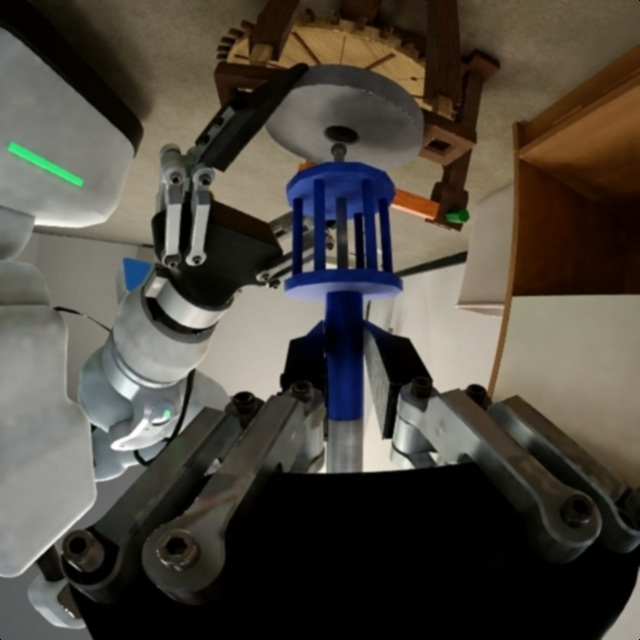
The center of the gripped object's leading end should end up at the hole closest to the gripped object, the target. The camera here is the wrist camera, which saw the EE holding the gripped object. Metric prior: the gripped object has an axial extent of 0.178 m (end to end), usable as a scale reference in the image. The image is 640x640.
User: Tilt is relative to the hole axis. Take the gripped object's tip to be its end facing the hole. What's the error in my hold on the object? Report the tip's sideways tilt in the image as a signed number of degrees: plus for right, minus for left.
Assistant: -11°
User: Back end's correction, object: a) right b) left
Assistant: b
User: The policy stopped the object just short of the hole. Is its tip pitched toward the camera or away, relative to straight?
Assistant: Its tip is pitched away from the camera.
